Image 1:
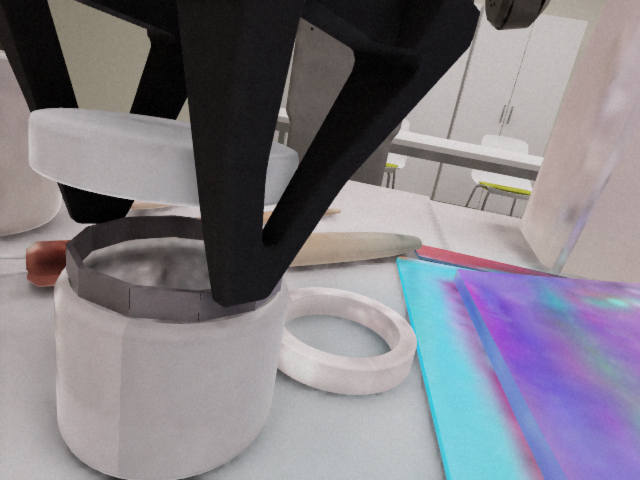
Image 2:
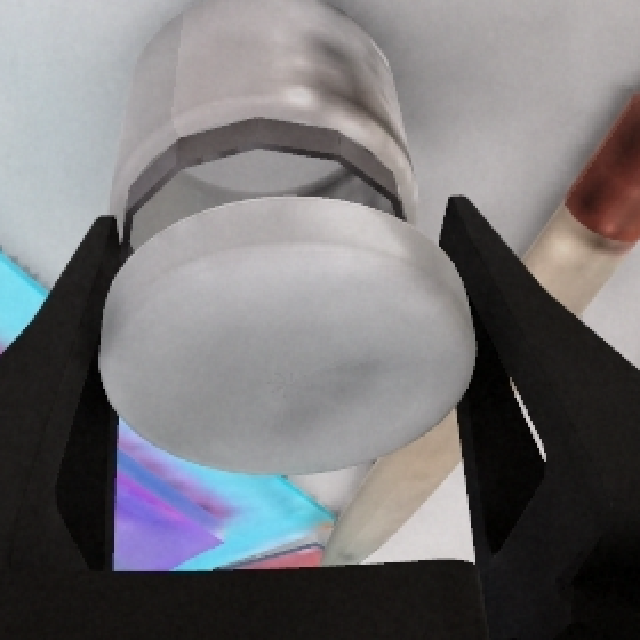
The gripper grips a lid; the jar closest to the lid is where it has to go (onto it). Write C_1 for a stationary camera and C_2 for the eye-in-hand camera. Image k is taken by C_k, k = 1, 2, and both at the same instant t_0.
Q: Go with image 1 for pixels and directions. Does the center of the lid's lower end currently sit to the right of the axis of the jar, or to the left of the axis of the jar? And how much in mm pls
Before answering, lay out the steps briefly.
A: Leading end at [174, 173], jar at [184, 246]
Gap along the axis ≈ 19.1 mm
Pushed straight on, it lands at [170, 243]
Its miss has a component of 14.6 px to the left
Scale that way ≈ 3.95 px/mm
Offset = 14.6 / 3.95 = 3.7 mm
So: Left, 3.7 mm

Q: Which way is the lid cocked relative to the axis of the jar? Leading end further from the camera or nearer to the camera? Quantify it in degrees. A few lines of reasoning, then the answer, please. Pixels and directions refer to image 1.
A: Leading end at [174, 173]
10 mm back along its center line: [178, 133]
If it were straight, that would be at [177, 133]
The difference has a component of 0.1 px further from the camera
At about 0.5 px/mm, that's 0.1 / 0.5 = 0.2 mm
Its rear end leans asin(0.2 / 10) = 1° that way, so its leading end points nearer to the camera
So: Nearer, 1°

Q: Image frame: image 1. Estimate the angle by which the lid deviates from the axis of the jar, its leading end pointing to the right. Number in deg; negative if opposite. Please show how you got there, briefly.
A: Leading end at [174, 173]
10 mm back along its center line: [178, 133]
If it were straight, that would be at [177, 133]
The difference has a component of 0.6 px to the right
At about 4.33 px/mm, that's 0.6 / 4.33 = 0.1 mm
Its rear end leans asin(0.1 / 10) = 1° that way, so its leading end points to the left
So: -1
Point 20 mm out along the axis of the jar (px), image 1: [190, 172]
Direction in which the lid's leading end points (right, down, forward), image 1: [-0.18, 0.94, 0.29]
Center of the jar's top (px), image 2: [265, 261]
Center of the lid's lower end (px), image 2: [286, 331]
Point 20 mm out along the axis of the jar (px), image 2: [268, 345]
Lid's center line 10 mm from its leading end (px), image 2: [289, 380]
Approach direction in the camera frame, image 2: [-0.11, -0.70, 0.71]
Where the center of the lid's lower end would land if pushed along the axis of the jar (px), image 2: [282, 251]
